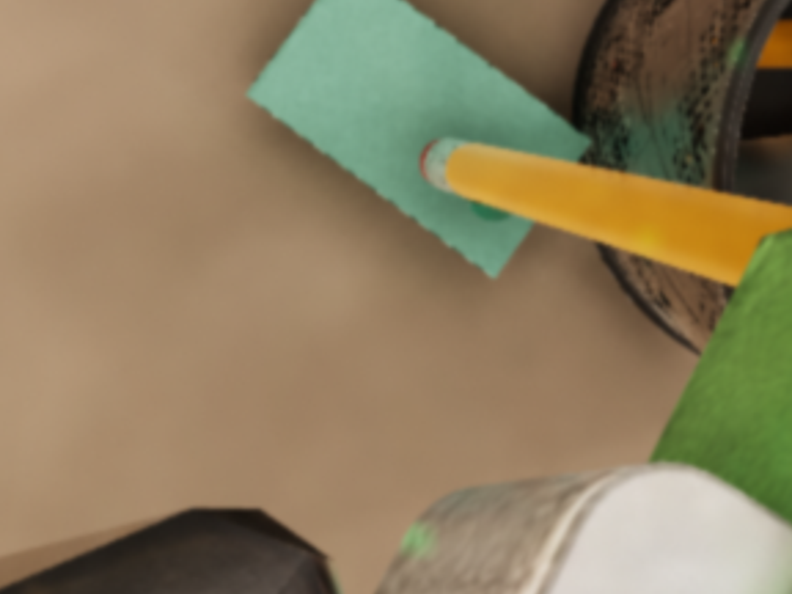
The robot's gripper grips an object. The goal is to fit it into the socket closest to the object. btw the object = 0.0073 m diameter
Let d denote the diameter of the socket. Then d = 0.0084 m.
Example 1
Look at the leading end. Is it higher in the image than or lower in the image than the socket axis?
higher

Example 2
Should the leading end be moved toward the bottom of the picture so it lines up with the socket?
yes

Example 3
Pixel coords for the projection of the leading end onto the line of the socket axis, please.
(496, 194)

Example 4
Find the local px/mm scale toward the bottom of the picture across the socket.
6.9

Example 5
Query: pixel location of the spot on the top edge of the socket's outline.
(494, 163)

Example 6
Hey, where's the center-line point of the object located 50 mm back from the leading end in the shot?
(543, 189)

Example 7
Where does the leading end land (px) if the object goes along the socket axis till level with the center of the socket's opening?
(439, 160)

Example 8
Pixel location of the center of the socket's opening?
(494, 192)

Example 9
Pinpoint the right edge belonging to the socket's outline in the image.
(523, 192)

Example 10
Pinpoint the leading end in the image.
(440, 162)

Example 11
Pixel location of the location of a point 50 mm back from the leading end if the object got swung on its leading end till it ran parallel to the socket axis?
(476, 203)

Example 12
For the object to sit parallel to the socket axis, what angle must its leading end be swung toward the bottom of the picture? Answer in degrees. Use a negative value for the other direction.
-2

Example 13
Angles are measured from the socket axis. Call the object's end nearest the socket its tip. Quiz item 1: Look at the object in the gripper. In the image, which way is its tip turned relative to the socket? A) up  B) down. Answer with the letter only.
B

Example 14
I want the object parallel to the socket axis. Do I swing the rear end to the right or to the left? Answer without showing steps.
left

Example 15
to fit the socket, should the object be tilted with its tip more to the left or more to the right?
right
